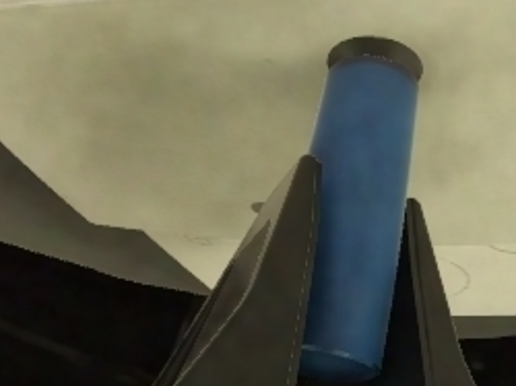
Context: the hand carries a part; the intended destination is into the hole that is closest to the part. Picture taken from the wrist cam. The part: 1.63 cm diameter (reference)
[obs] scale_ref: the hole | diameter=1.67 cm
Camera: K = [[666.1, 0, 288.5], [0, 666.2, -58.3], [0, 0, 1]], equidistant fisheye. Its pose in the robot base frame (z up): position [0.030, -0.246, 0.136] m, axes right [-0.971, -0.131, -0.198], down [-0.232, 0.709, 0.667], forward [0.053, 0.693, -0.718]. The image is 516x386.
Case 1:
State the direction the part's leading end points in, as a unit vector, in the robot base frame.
[-0.02, 0.06, -1.00]

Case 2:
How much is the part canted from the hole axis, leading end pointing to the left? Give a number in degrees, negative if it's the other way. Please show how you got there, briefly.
Leading end at (372, 85)
30 mm back along its center line: (343, 241)
If it were straight, that would be at (345, 246)
The difference has a component of 3.1 px to the left
At about 6.88 px/mm, that's 3.1 / 6.88 = 0.5 mm
Its tail end leans asin(0.5 / 30) = 1° that way, so its leading end points to the right
Final answer: -1

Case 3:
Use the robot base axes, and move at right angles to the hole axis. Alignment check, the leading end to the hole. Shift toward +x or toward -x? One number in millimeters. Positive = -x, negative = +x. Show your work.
Move to the right ≈ 0.0 mm, along [-0.99, -0.14, 0.00]
Move further from the camera ≈ 0.4 mm, along [-0.14, 0.99, 0.00]
x: 0.0 × -0.99 + 0.4 × -0.14 = -0.1 mm
Final answer: 0.1

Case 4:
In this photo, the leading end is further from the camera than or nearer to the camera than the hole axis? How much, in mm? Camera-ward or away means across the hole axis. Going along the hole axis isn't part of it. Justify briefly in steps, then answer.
Leading end at (372, 85), hole at (374, 67)
Gap along the axis ≈ 4.1 mm
Pushed straight in, it lands at (375, 66)
Its miss has a component of 1.3 px nearer to the camera
Scale that way ≈ 3.42 px/mm
Offset = 1.3 / 3.42 = 0.4 mm
Final answer: nearer, 0.4 mm

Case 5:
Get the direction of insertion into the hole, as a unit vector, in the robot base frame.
[0.00, 0.00, -1.00]

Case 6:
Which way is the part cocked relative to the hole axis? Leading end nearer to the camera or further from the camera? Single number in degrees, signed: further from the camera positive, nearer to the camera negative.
3

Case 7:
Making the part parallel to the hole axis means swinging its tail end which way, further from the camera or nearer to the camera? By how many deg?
further, 3°
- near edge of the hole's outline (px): (379, 37)
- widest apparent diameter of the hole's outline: 95 px
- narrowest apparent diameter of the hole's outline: 57 px
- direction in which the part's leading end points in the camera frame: [0.21, -0.62, 0.75]
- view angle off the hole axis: 53°
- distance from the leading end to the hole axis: 0.4 mm
